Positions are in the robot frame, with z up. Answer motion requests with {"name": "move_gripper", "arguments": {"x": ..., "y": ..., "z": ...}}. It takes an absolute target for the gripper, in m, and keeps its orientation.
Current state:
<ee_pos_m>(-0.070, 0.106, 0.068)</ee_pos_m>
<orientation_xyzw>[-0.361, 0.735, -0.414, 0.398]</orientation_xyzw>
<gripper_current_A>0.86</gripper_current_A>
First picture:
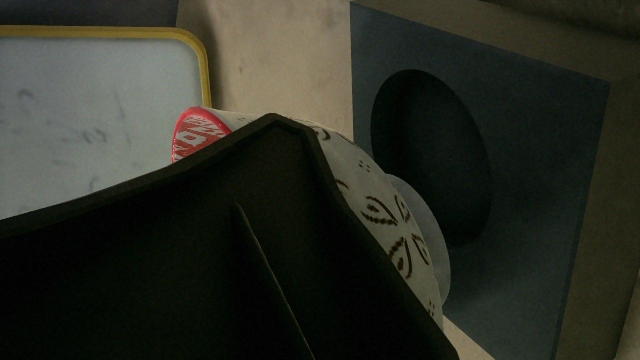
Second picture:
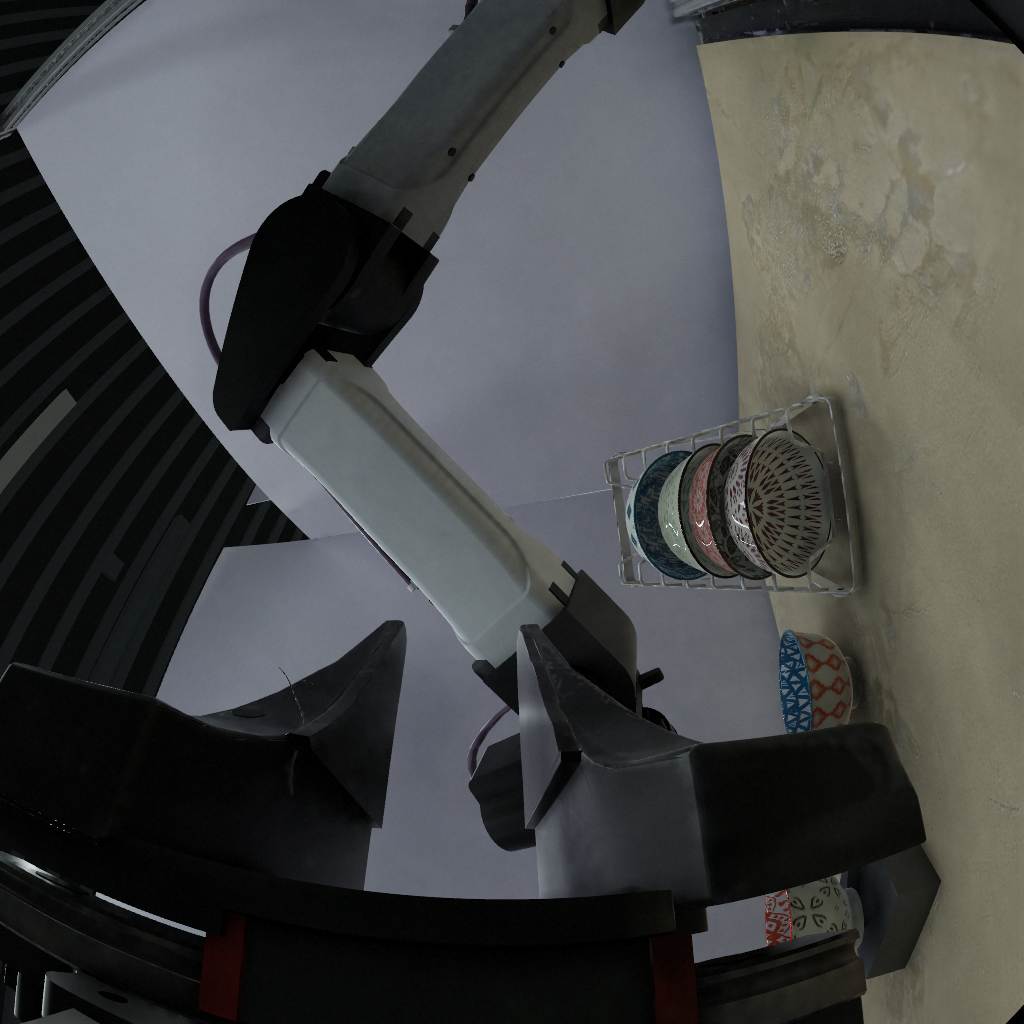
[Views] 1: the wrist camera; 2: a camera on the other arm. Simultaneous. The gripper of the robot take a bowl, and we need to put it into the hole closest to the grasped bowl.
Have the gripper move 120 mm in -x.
{"name": "move_gripper", "arguments": {"x": -0.190, "y": 0.106, "z": 0.068}}
